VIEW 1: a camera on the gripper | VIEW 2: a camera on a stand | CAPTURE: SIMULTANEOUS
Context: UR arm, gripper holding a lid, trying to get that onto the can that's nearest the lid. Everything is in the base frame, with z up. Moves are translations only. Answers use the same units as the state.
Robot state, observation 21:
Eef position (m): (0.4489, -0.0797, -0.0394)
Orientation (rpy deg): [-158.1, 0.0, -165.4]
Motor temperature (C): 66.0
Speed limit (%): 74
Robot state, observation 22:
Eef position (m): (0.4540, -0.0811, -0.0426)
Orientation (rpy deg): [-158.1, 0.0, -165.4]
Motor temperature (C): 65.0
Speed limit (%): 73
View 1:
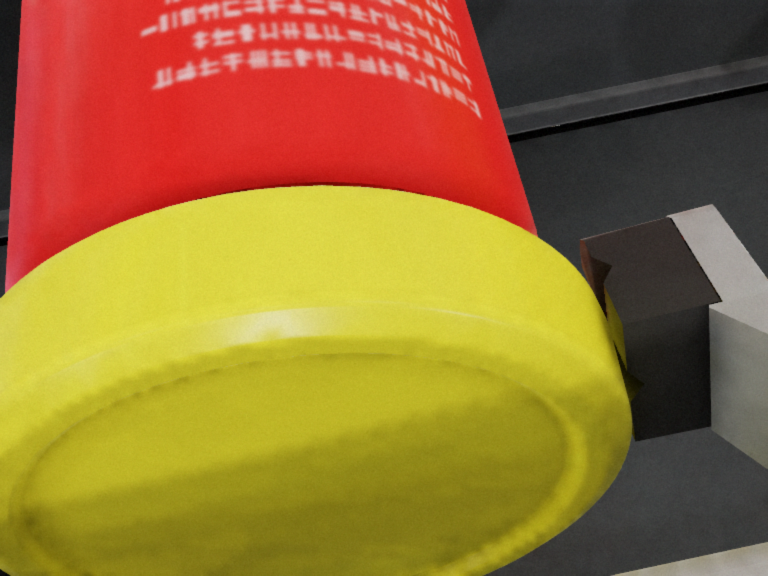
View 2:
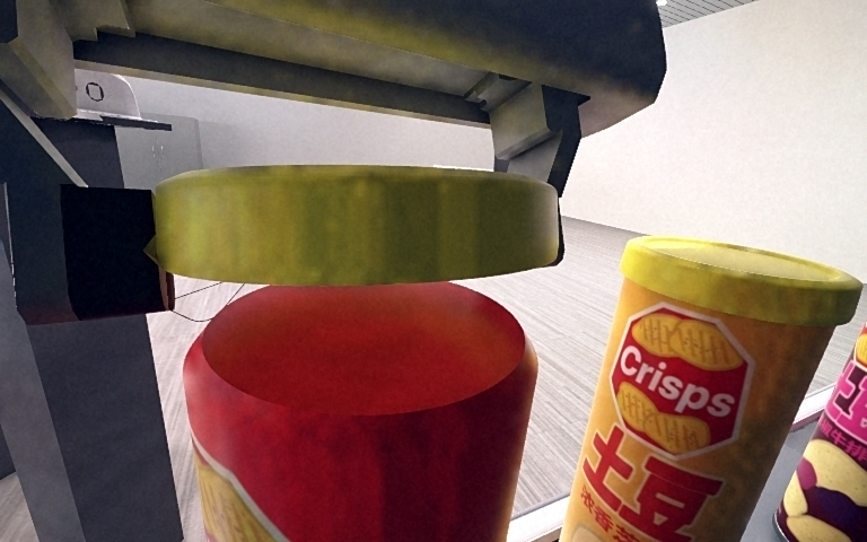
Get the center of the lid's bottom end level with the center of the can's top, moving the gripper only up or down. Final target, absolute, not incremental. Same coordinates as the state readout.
(0.4540, -0.0811, -0.0553)
